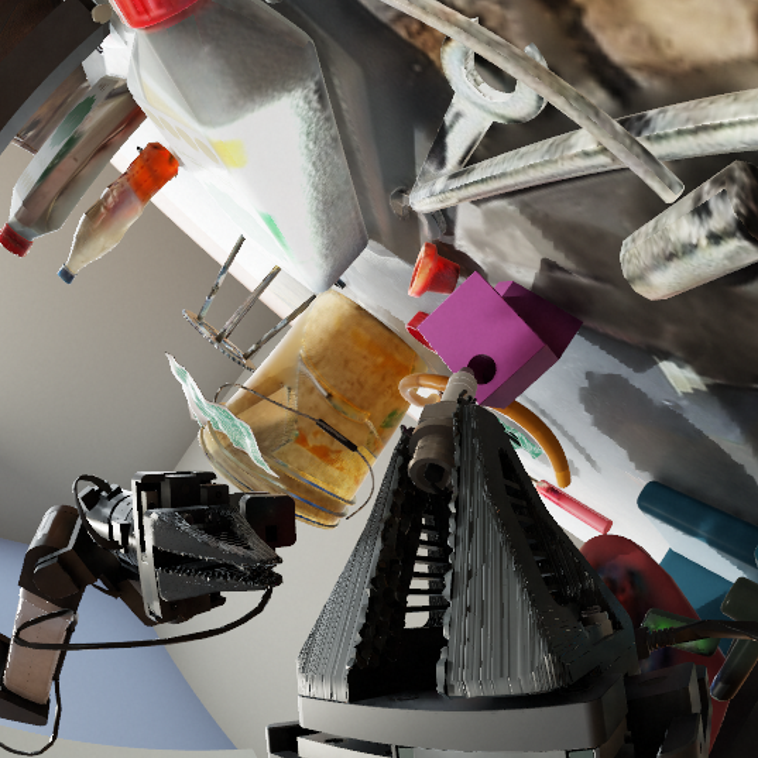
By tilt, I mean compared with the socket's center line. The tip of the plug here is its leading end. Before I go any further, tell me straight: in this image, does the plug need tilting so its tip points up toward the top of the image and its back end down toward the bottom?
No
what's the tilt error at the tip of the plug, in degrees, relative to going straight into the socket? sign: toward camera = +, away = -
-22°
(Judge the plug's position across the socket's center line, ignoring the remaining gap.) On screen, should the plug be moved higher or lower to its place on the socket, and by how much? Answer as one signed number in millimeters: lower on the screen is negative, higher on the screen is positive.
+3.4 mm
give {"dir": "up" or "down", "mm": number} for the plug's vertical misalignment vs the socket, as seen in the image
{"dir": "down", "mm": 3.4}
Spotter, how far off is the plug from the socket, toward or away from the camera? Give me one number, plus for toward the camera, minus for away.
-1.3 mm
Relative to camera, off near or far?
Far
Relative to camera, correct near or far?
Near
